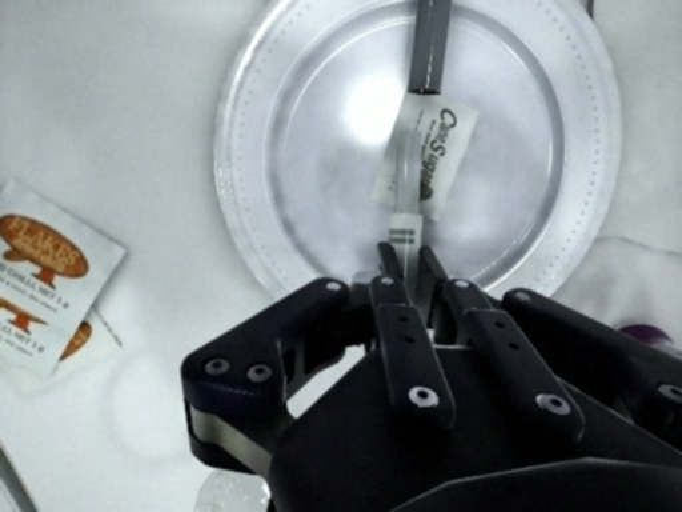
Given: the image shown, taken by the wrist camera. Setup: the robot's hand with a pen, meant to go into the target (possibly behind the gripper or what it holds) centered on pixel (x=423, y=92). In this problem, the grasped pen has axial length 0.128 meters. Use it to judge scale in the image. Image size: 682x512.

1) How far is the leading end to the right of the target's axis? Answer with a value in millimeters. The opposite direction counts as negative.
-3.9
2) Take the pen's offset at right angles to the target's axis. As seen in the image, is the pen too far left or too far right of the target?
Too far left
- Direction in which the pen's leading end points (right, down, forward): [0.05, -1.00, -0.02]
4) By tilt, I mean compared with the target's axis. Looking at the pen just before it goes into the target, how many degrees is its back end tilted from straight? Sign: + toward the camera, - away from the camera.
+15°
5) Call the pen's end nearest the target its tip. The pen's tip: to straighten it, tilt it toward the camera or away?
Toward, by 15°.
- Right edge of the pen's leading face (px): [422, 133]
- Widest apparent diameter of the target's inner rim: 32 px
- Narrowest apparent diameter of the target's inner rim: 5 px
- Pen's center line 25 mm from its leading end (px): [406, 189]
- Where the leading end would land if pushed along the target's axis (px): [414, 90]
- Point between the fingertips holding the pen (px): [400, 262]
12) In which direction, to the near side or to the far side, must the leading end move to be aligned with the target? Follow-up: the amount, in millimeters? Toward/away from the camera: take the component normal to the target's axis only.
Hard to tell from this view: probably between 9.0 mm to the near side and 6.0 mm to the far side. A closer look or another angle would help.
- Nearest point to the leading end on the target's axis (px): [418, 134]
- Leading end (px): [409, 133]
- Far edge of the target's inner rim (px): [423, 94]
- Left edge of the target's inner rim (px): [407, 91]
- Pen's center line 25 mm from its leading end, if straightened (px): [403, 190]
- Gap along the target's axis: 17.7 mm
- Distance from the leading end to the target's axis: 5.4 mm
